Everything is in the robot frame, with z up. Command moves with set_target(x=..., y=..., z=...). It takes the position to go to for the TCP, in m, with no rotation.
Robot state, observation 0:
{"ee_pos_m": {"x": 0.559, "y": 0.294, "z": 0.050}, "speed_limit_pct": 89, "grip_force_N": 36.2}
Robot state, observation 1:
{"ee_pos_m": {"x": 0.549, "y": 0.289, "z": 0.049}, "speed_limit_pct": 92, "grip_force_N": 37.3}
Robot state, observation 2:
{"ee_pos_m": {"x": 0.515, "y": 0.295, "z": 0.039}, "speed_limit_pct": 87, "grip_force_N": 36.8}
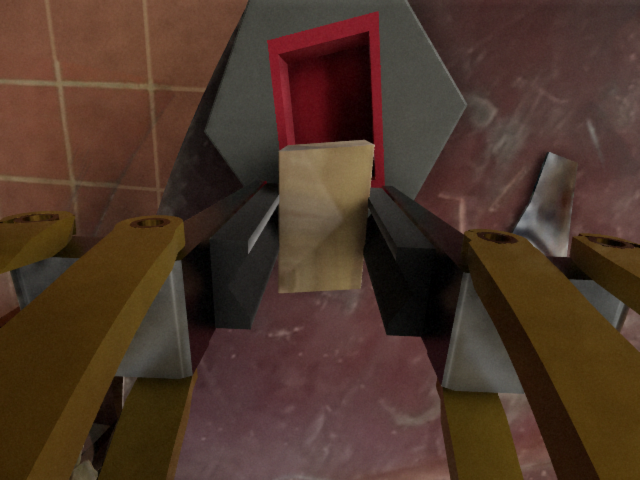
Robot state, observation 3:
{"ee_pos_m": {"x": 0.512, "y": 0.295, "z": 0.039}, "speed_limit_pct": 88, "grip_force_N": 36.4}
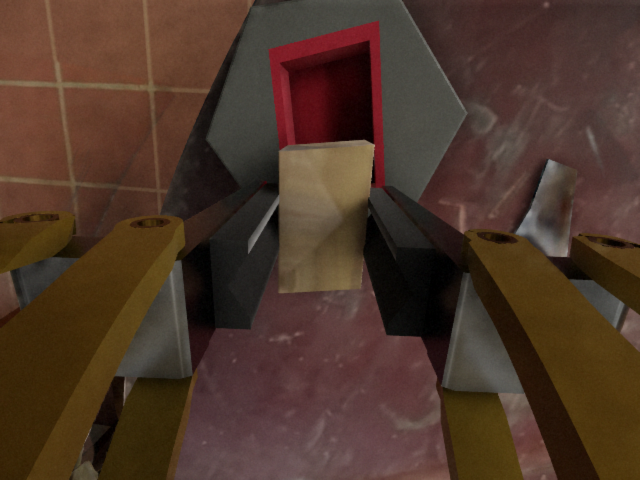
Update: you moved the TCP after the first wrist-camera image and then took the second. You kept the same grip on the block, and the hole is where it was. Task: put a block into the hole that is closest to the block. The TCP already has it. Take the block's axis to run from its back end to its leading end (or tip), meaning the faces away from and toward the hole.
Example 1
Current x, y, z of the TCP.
{"x": 0.512, "y": 0.295, "z": 0.039}
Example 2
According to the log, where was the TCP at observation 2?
{"x": 0.515, "y": 0.295, "z": 0.039}
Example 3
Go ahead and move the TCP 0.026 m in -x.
set_target(x=0.486, y=0.295, z=0.039)
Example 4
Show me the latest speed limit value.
88%
